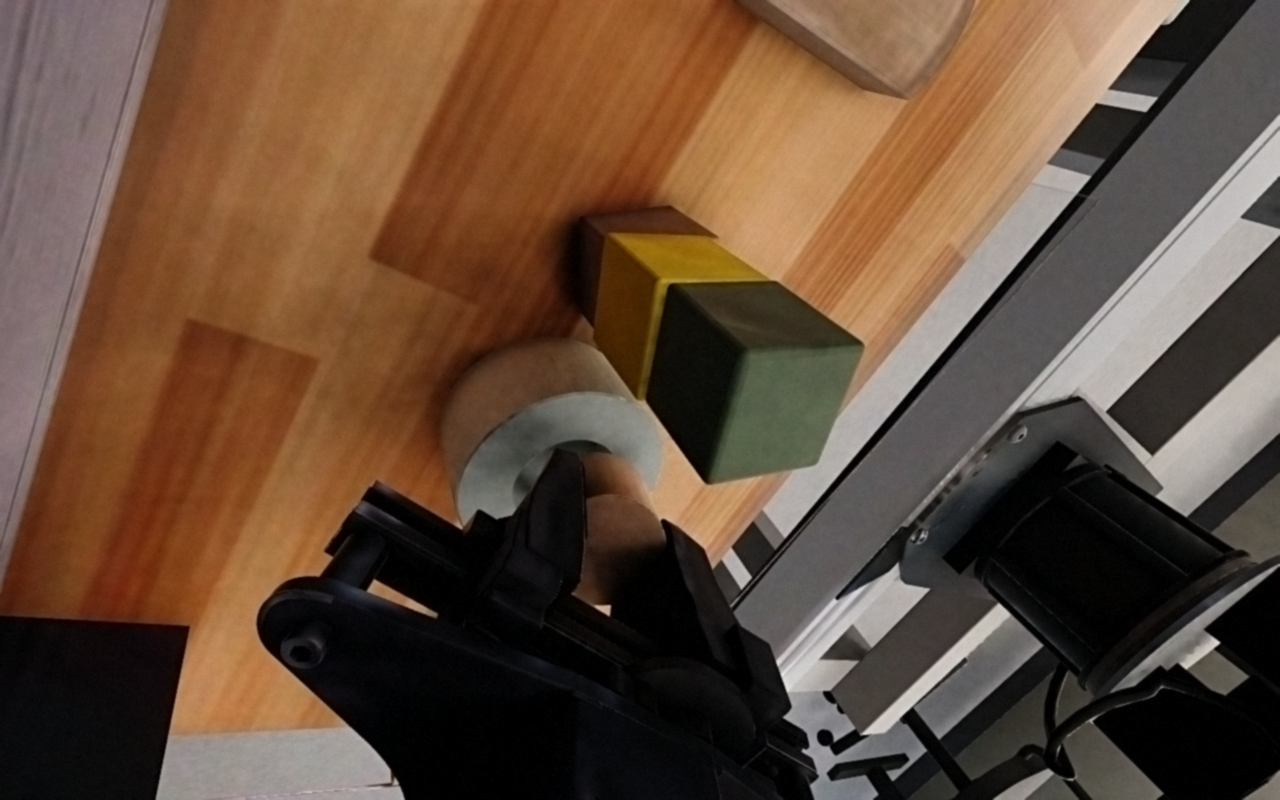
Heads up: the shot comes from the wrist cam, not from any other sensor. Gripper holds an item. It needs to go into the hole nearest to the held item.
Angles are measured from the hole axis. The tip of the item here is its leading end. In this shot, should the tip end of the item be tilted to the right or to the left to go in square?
It should be tilted to the left.
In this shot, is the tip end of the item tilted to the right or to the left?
It's tilted to the right.
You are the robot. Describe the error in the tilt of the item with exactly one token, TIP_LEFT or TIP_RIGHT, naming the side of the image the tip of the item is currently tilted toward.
TIP_RIGHT
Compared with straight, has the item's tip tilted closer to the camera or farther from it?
Farther from the camera.
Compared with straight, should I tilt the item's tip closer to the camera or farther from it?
Closer to the camera.
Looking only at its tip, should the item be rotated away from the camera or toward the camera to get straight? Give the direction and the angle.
Toward the camera, 24°
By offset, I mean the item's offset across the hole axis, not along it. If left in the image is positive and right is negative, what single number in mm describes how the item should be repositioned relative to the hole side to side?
+5.3 mm
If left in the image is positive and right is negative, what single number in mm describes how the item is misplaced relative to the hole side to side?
-5.3 mm
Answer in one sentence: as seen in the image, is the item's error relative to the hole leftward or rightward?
Its error is rightward.
